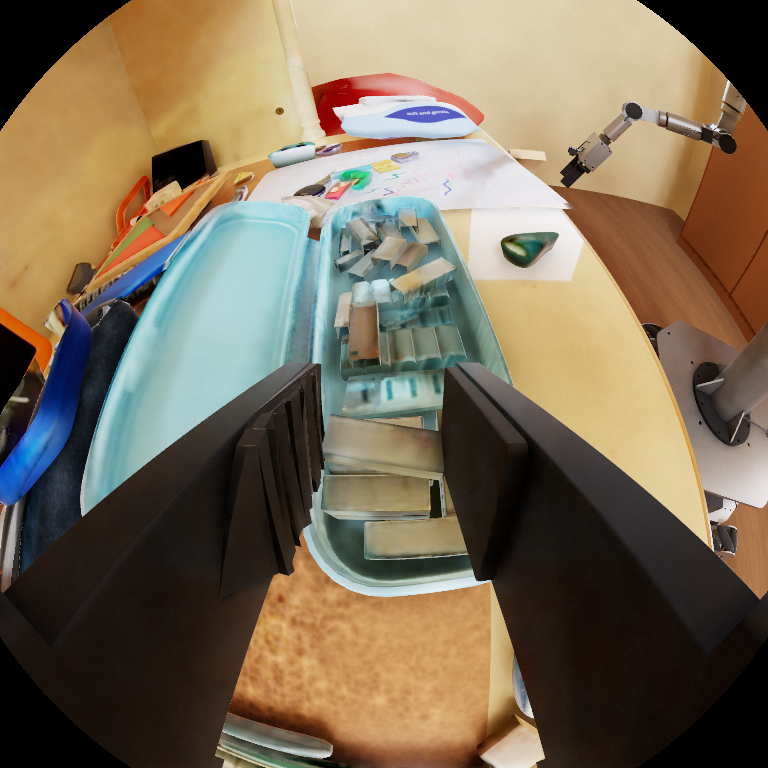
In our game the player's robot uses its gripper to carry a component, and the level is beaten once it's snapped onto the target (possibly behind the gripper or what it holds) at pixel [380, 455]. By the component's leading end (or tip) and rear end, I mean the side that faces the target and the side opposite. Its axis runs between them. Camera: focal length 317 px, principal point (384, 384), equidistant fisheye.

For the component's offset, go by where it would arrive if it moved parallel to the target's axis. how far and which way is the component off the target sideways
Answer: 1.5 mm right
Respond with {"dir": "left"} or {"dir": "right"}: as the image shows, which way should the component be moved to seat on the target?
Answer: {"dir": "left"}
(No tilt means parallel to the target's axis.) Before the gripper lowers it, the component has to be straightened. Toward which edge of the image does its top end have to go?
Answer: Left
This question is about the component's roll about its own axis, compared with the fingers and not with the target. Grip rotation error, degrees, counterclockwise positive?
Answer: -10°
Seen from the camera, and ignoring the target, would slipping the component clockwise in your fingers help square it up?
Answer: No
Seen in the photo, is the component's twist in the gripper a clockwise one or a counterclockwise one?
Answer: It's a clockwise twist.
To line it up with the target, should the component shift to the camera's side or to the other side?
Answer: the other side
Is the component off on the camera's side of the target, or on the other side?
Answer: the camera's side
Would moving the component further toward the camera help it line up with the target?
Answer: No
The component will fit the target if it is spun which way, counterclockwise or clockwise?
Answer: counterclockwise
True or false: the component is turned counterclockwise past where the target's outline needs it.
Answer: False
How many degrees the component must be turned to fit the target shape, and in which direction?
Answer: 9° counterclockwise
